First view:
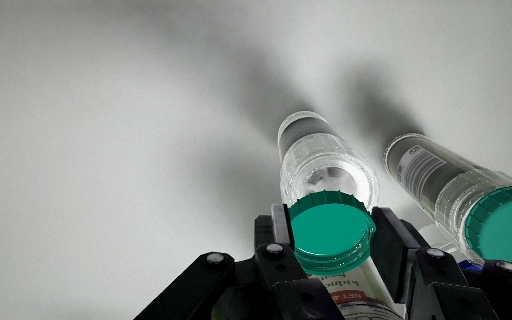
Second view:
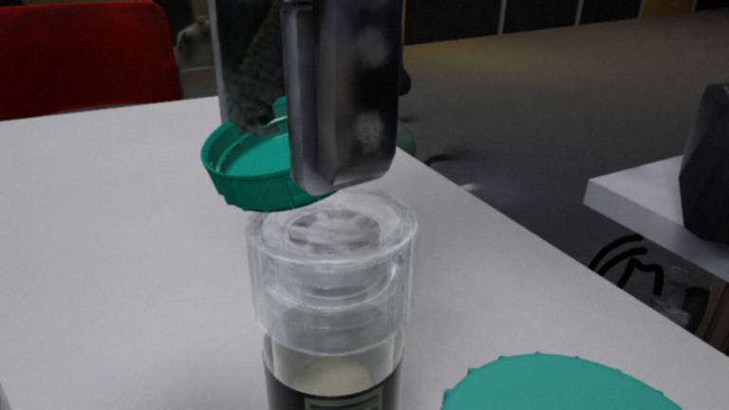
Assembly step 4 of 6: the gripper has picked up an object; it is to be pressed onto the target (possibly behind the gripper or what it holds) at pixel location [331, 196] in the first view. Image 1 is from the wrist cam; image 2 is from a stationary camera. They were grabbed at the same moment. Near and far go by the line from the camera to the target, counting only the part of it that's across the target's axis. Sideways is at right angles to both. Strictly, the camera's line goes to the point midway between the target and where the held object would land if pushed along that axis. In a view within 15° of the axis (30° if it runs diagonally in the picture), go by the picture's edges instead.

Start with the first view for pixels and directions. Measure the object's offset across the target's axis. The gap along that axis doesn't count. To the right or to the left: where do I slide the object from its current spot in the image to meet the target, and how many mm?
To the right, 7.5 mm

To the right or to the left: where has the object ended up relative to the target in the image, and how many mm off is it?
To the left, 7.5 mm

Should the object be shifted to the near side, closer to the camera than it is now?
Yes

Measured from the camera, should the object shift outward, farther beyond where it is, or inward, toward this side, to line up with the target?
Inward

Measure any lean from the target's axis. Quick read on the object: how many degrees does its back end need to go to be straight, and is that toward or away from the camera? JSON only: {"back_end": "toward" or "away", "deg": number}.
{"back_end": "toward", "deg": 14}

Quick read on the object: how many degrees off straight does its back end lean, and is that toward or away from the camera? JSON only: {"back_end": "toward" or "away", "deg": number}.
{"back_end": "away", "deg": 14}

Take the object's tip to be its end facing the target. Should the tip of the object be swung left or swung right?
It should be swung left.

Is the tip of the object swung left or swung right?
It's swung right.

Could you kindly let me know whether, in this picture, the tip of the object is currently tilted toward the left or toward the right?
The tip is tilted toward the right.
